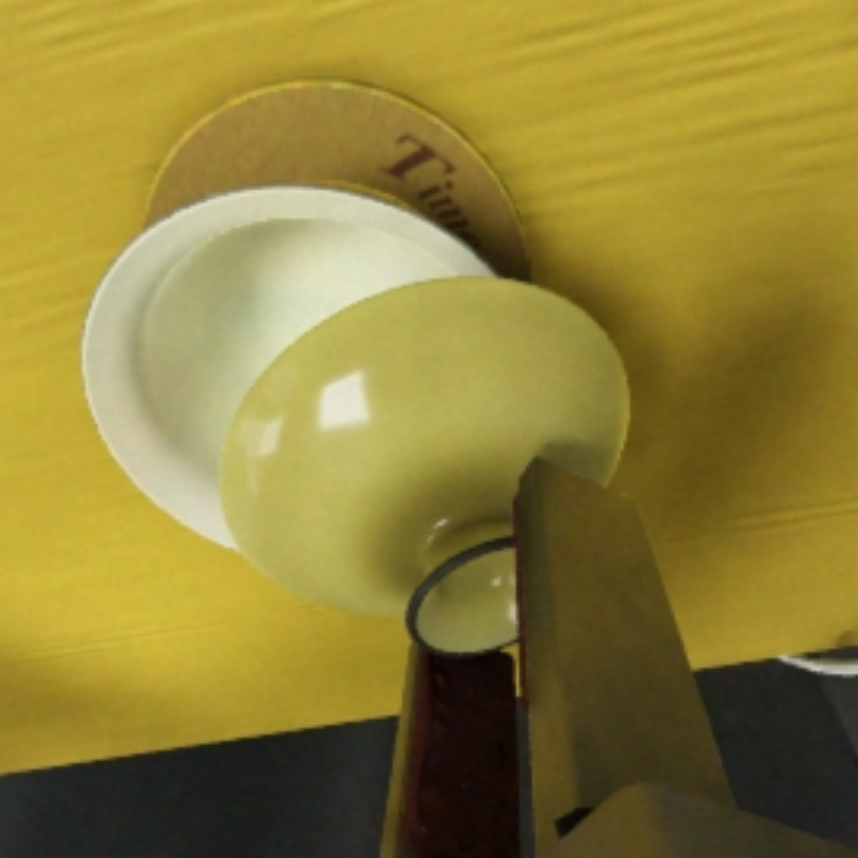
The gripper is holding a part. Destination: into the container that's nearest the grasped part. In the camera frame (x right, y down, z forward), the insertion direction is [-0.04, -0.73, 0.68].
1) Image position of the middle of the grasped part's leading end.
[435, 471]

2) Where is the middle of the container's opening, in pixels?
[325, 422]

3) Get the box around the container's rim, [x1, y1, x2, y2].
[93, 197, 539, 566]

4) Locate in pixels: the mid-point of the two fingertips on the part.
[513, 583]

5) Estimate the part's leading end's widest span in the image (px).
425 px

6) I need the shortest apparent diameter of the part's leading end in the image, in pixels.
308 px

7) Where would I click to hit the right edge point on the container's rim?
[537, 440]

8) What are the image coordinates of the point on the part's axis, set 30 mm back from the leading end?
[492, 598]

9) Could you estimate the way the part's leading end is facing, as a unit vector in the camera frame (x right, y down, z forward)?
[-0.31, -0.72, 0.62]

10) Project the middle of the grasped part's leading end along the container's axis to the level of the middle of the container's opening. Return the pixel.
[434, 410]

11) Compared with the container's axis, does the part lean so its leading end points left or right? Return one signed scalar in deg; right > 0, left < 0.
-16

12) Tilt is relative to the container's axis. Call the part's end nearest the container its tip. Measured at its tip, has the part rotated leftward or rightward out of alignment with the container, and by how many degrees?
Leftward, 16°

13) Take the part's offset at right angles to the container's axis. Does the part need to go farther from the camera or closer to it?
Farther from the camera, by 5 mm.

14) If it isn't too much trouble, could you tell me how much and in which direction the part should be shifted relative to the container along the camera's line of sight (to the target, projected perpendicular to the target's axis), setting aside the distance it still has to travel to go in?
5 mm away from the camera
